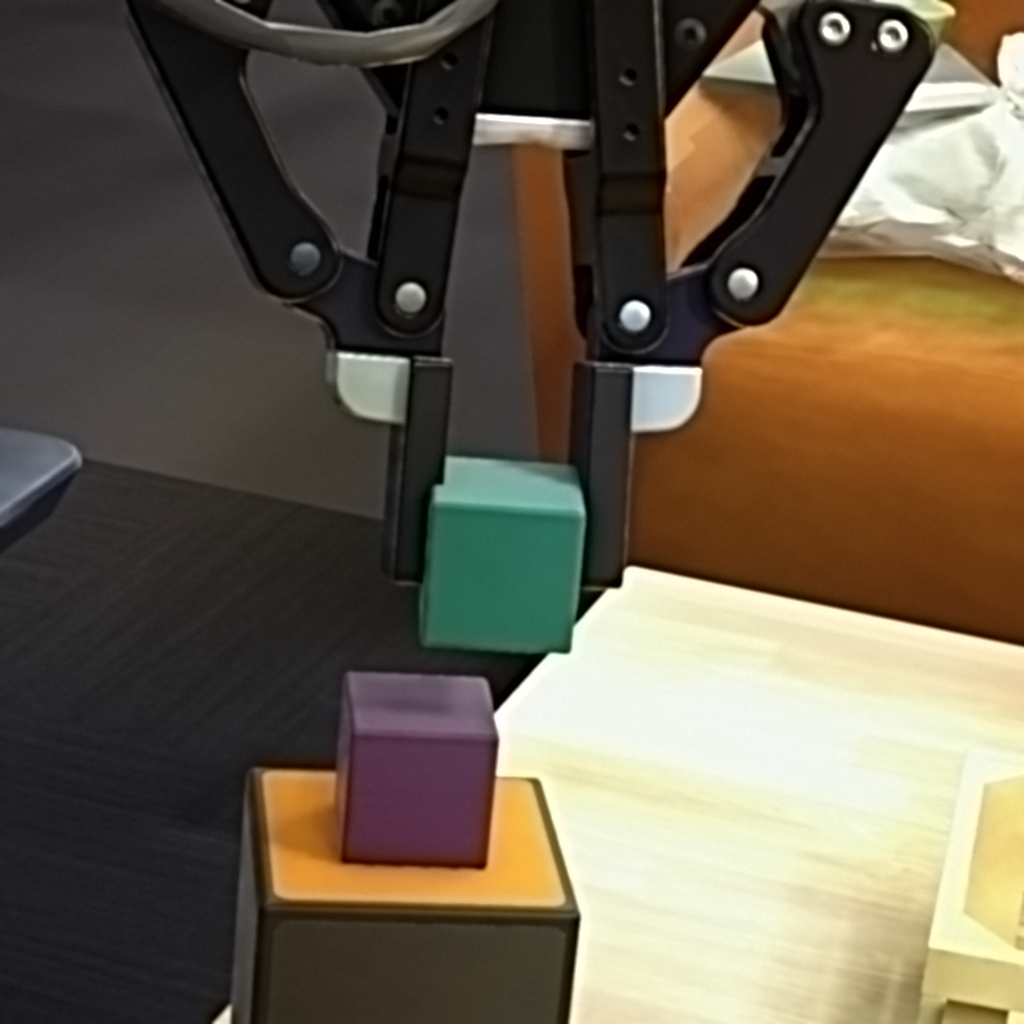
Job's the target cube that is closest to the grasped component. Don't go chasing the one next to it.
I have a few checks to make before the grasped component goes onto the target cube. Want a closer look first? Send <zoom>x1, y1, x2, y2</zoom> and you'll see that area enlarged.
<zoom>240, 460, 790, 1010</zoom>
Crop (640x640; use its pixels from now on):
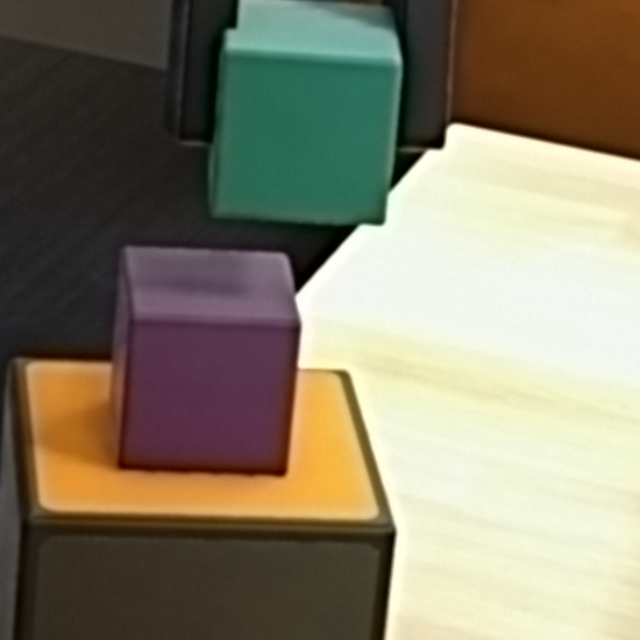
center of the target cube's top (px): [210, 282]
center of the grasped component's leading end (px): [295, 191]
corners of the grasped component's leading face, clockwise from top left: [208, 155], [378, 166], [386, 229], [209, 217]
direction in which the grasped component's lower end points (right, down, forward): [-0.08, 0.94, 0.32]
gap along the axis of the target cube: 0.016 m
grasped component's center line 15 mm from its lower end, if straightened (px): [305, 95]
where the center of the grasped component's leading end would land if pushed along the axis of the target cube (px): [285, 294]

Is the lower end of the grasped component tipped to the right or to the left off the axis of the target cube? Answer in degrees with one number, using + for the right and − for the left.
0.6

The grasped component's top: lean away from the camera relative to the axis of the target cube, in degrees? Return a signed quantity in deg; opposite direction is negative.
1.2

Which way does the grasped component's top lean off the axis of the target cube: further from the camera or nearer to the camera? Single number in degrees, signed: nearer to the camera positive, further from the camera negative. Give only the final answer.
-1.2

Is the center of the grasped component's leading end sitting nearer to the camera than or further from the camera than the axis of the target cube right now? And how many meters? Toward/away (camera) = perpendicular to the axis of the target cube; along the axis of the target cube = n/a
0.002 m nearer

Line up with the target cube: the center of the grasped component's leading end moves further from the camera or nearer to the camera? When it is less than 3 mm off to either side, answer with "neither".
neither

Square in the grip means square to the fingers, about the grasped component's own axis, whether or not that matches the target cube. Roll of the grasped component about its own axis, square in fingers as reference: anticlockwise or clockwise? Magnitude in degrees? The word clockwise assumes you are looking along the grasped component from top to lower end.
5.5° clockwise

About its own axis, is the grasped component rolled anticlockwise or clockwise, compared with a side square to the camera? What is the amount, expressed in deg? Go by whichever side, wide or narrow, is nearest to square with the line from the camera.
3.3° anticlockwise

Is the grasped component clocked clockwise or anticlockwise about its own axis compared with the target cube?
clockwise
